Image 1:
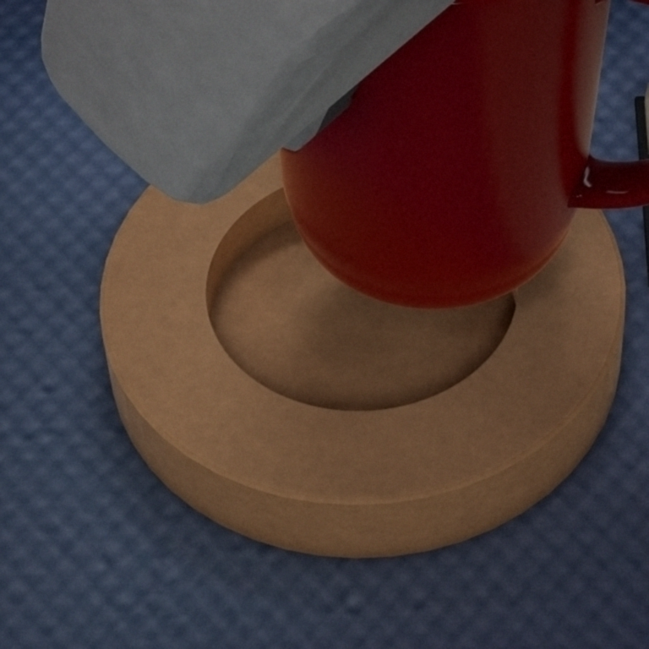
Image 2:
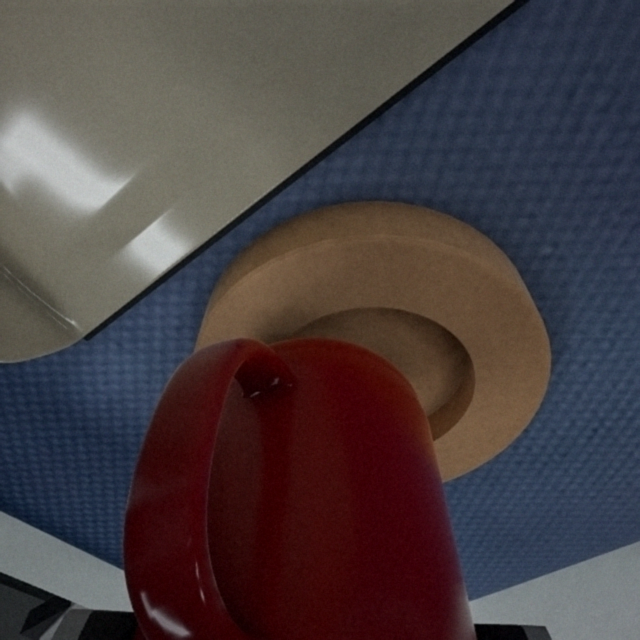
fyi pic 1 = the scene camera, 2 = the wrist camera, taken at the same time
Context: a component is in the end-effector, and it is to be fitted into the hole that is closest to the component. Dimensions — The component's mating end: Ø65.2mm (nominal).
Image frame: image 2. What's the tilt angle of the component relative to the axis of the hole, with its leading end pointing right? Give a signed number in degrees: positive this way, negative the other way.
0
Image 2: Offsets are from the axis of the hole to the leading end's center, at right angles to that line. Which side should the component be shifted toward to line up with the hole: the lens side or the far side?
the far side
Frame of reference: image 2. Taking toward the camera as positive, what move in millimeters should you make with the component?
-7.3 mm
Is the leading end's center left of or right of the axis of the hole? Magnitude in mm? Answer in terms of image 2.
left, 16.9 mm
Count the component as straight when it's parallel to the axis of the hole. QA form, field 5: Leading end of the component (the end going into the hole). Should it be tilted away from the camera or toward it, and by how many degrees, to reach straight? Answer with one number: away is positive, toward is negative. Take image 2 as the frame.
-2°
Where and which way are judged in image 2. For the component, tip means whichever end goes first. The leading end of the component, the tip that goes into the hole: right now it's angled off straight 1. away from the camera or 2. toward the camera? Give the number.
1
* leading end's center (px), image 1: [432, 202]
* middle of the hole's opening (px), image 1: [361, 285]
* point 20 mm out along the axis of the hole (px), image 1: [358, 226]
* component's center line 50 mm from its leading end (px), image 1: [436, 41]
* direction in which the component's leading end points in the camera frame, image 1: [0.02, 0.61, 0.79]
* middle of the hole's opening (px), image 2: [368, 391]
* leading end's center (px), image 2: [315, 415]
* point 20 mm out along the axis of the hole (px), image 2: [372, 438]
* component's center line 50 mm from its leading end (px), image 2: [309, 576]
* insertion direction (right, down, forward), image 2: [0.02, -0.61, 0.79]
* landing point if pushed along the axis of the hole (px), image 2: [317, 376]
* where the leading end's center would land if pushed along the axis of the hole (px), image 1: [432, 252]
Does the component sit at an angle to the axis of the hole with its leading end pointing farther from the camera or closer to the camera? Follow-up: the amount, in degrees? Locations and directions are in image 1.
farther, 1°
